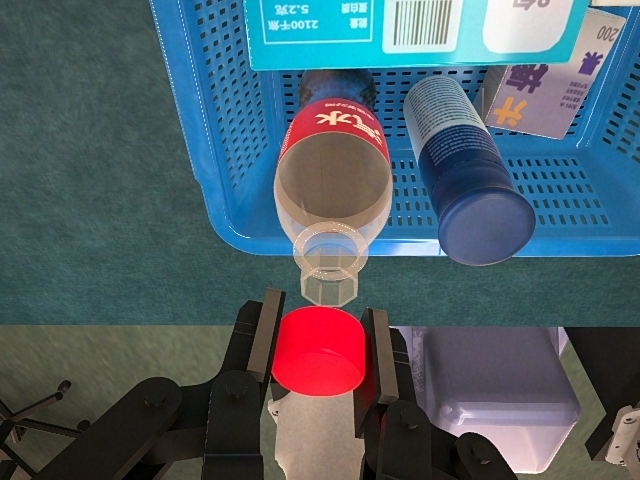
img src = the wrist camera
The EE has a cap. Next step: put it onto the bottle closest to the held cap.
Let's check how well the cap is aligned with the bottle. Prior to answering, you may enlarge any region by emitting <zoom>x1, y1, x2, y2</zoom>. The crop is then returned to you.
<zoom>240, 210, 440, 410</zoom>
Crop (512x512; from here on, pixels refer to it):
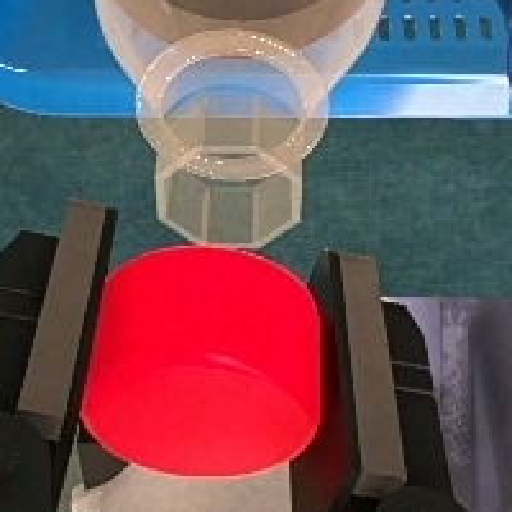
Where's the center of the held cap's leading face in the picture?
[206, 310]
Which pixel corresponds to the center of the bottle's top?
[228, 199]
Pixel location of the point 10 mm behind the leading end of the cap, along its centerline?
[201, 377]
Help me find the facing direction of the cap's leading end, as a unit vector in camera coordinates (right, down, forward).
[0.06, -0.68, 0.73]
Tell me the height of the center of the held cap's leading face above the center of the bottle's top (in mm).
27
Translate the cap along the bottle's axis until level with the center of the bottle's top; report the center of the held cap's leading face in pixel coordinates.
[214, 166]
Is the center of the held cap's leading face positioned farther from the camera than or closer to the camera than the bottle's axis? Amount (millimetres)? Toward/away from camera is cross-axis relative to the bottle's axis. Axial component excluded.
7 mm closer
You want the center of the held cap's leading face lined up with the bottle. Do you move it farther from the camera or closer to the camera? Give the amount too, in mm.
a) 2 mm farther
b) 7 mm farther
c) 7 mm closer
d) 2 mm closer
b
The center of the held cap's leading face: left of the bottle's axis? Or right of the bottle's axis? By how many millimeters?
2 mm left
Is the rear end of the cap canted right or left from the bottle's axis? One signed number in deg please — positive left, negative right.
1
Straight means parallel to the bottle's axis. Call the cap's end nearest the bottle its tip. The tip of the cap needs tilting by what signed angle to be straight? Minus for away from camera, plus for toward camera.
-4°
